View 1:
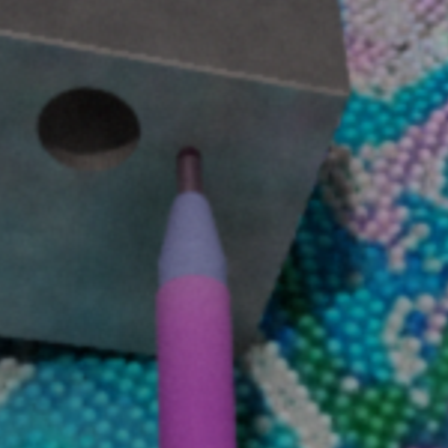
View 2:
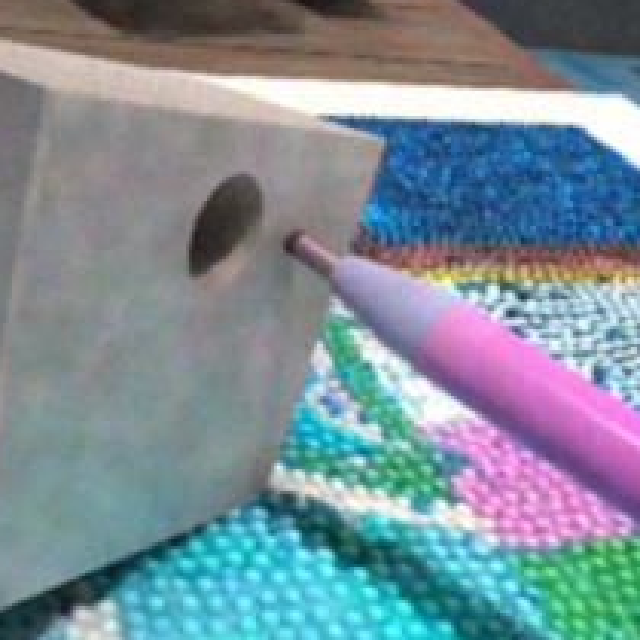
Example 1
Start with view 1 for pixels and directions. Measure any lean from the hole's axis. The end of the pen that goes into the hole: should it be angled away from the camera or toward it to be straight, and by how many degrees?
Away from the camera, 10.9°
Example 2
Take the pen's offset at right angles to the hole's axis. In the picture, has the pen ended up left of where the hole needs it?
No
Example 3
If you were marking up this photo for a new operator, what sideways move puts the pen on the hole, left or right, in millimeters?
Left, 10.0 mm
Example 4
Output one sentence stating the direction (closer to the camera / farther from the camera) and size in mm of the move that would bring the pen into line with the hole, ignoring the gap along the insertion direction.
Move it 2.2 mm closer to the camera.
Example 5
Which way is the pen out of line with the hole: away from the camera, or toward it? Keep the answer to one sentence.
It is out of line away from the camera.
